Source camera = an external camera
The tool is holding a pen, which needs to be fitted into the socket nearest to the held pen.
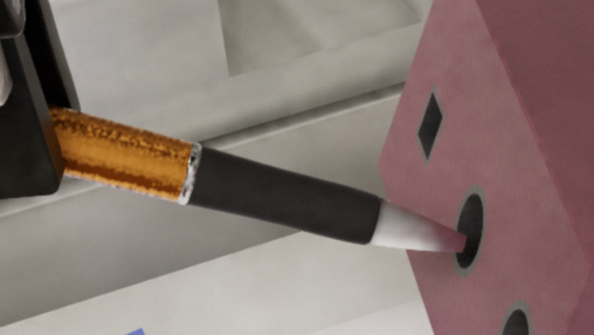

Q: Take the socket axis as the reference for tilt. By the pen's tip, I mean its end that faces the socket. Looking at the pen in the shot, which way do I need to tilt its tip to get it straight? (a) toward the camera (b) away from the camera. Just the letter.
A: b
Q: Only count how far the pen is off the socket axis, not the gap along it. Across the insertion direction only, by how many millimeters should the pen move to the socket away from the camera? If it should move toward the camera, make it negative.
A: +9.0 mm
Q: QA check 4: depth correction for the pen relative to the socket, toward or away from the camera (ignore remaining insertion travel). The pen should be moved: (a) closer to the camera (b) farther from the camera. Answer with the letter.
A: b
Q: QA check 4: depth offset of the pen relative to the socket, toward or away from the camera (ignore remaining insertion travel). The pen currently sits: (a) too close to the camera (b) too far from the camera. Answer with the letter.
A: a
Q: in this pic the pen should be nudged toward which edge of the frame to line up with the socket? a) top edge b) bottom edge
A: a
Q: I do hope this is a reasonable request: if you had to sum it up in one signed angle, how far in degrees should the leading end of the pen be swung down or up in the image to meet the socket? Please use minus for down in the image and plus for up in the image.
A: +5°
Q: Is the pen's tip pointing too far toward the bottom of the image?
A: Yes
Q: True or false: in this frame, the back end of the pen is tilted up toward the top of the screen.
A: True
